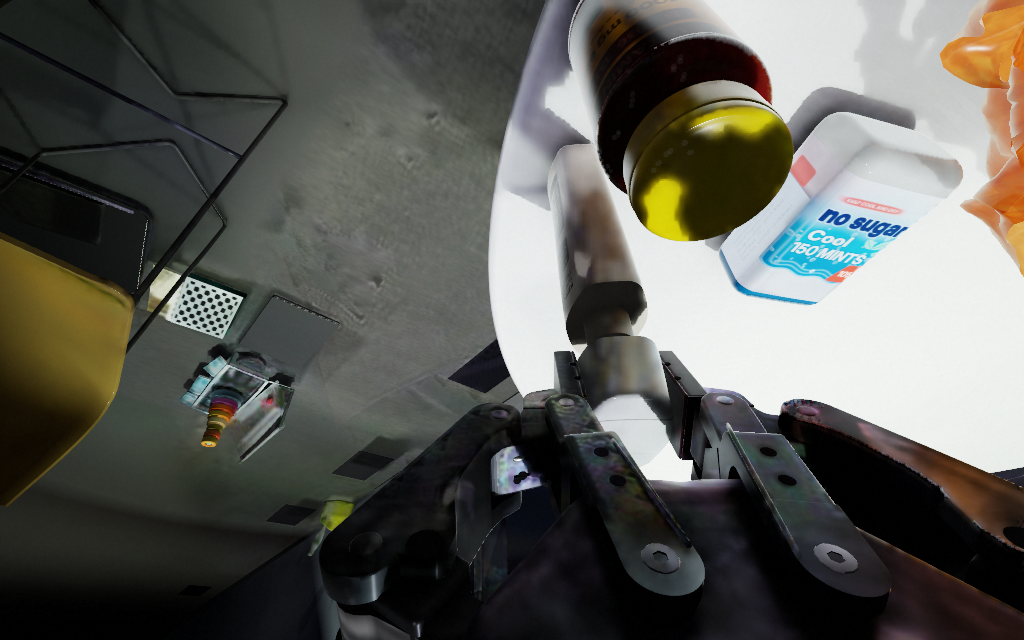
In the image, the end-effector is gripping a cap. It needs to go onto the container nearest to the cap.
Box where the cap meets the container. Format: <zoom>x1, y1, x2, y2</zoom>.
<zoom>520, 280, 690, 450</zoom>
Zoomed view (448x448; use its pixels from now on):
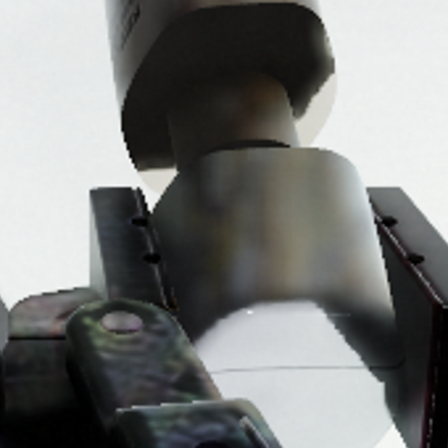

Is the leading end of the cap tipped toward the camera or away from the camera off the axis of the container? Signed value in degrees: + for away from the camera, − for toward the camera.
5

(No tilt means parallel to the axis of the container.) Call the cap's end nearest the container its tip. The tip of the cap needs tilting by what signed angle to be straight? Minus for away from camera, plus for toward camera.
+5°

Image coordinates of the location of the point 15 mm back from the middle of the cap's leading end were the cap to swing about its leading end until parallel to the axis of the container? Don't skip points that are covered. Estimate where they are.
(272, 362)

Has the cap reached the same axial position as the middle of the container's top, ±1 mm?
no

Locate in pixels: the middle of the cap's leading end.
(250, 261)

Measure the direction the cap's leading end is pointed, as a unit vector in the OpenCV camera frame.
[0.00, -0.71, 0.70]

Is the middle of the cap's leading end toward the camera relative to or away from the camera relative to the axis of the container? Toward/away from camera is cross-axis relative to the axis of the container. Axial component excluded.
toward

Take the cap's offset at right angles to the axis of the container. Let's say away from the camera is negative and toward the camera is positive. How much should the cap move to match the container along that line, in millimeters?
-2.1 mm

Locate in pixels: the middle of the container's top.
(244, 177)

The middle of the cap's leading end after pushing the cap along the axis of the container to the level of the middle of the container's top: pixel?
(231, 171)

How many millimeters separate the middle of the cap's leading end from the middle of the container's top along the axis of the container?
14.9 mm

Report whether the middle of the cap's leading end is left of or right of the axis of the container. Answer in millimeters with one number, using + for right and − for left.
-1.6

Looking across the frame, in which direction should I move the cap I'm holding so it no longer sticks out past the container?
To the right.
